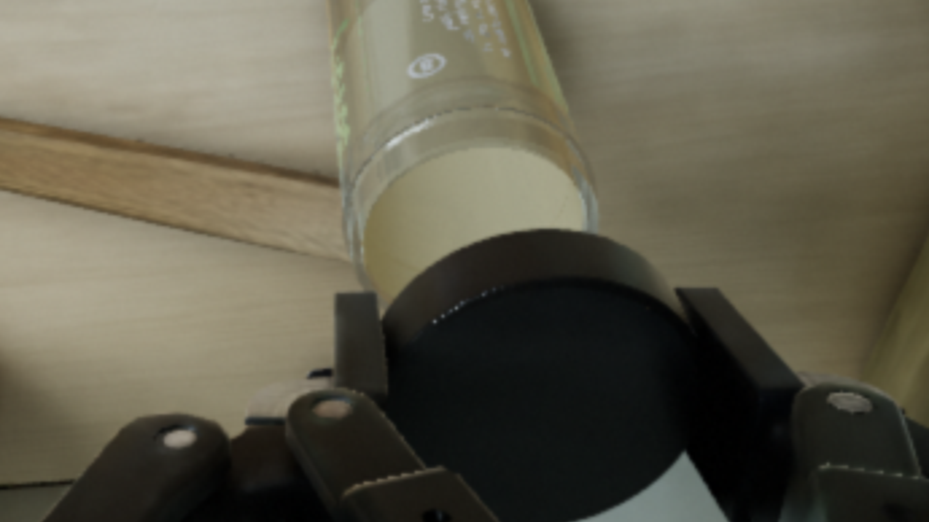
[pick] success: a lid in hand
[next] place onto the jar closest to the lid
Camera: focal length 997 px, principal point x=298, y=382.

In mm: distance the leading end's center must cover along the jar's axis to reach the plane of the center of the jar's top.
32.9 mm
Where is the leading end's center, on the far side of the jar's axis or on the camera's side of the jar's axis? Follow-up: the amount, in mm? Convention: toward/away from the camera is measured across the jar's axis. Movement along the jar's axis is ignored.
camera's side, 0.4 mm
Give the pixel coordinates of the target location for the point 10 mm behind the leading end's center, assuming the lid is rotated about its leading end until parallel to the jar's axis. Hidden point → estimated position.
x=534, y=412
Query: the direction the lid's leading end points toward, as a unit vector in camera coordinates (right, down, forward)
[0.00, -0.62, 0.79]
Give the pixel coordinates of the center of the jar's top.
x=473, y=243
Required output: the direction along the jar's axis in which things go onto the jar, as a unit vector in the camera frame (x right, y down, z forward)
[-0.02, -0.73, 0.68]
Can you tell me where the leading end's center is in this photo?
x=523, y=365
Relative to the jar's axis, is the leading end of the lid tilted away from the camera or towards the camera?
away
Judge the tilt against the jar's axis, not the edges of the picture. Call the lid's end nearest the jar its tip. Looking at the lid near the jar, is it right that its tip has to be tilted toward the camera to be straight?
Yes
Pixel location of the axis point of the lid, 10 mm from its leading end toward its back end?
x=535, y=405
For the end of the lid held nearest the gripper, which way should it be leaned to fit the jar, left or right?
left
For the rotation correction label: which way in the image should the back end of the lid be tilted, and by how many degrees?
Left, 2°
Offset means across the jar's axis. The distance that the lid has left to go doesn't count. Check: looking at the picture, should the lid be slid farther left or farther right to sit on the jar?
Farther left
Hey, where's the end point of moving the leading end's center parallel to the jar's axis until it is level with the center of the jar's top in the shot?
x=492, y=236
